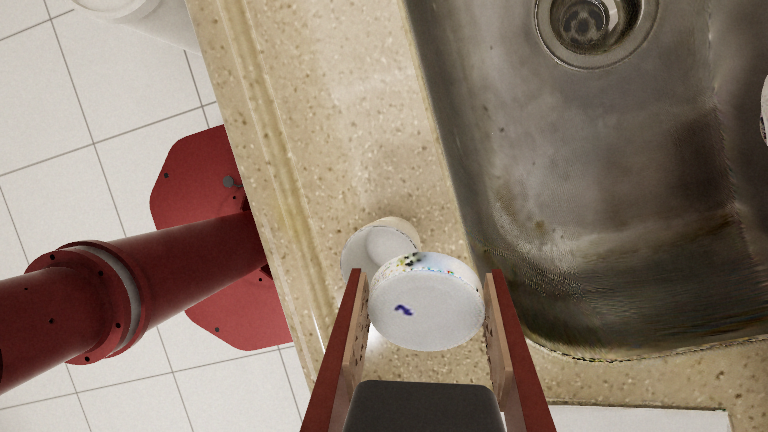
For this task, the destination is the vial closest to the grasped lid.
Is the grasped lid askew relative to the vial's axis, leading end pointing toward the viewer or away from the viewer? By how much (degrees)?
toward, 24 degrees

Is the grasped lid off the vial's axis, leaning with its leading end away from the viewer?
no

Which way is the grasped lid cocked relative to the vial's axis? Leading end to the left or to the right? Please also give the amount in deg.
left, 8 degrees

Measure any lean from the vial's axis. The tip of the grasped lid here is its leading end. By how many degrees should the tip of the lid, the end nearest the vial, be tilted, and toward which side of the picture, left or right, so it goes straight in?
8° to the right
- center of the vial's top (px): (380, 265)
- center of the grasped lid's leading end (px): (425, 294)
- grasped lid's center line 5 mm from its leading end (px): (425, 304)
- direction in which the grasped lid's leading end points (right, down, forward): [0.09, -0.54, 0.84]
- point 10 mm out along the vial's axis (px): (377, 271)
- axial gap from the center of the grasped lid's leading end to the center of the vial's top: 28.8 mm
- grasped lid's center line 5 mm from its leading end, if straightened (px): (425, 299)
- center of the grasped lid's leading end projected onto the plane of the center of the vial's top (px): (426, 273)
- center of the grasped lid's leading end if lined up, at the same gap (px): (370, 284)
